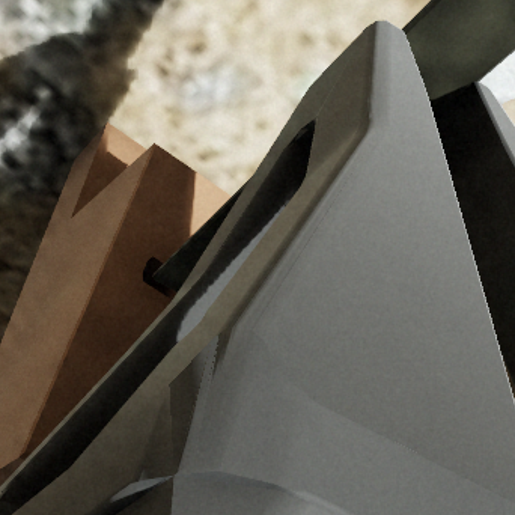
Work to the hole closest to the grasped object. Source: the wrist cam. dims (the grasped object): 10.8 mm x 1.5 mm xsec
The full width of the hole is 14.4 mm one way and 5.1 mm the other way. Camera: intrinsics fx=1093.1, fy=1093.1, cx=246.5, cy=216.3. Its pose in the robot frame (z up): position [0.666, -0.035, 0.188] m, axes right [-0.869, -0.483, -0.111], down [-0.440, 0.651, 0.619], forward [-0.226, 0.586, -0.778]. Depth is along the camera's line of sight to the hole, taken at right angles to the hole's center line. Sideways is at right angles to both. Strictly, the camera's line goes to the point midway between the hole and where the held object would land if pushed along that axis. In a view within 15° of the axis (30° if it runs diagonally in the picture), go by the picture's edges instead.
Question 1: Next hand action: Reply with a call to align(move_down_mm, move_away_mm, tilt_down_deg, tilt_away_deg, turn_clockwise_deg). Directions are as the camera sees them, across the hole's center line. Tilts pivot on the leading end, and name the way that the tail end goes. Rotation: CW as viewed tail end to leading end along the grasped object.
align(-0.3, 5.9, 5, 1, 2)

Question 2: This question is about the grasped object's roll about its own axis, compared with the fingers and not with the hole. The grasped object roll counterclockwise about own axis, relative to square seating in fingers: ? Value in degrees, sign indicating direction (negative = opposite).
-0.3

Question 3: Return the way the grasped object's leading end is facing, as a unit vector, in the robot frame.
[0.07, 0.98, -0.19]

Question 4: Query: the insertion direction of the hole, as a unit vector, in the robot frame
[0.16, 0.96, -0.22]

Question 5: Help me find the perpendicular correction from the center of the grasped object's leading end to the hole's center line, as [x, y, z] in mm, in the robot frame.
[-2.6, -0.8, -5.2]
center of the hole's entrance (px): (182,290)
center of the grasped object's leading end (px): (182,292)
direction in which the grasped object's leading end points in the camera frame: [-0.51, 0.48, 0.71]
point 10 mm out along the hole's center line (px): (217,265)
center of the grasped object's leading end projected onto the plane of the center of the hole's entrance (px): (159,309)
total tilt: 5.0°
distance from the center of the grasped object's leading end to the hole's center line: 6 mm
